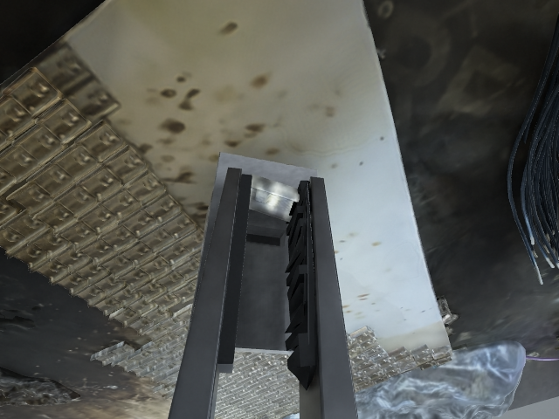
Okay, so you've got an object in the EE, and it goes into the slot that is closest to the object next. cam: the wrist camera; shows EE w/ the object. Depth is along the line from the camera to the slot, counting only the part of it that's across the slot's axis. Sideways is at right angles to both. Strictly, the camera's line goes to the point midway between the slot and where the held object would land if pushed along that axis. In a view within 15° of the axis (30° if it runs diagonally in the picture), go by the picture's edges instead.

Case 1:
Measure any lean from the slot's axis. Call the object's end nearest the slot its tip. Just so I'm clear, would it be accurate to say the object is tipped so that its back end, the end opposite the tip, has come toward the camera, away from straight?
No
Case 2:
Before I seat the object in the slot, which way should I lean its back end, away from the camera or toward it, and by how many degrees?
Toward the camera, by 3 degrees.
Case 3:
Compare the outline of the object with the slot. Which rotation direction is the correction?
Counterclockwise
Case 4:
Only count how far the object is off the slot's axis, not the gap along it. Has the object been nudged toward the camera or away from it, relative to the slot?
Away from it
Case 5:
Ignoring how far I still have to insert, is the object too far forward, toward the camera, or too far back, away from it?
It's too far back.
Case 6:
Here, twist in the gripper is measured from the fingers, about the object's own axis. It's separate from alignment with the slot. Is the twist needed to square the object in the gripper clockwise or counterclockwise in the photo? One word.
counterclockwise
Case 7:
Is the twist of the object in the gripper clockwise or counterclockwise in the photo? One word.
clockwise
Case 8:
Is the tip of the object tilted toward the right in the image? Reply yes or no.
yes
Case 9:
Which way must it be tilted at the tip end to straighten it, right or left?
left
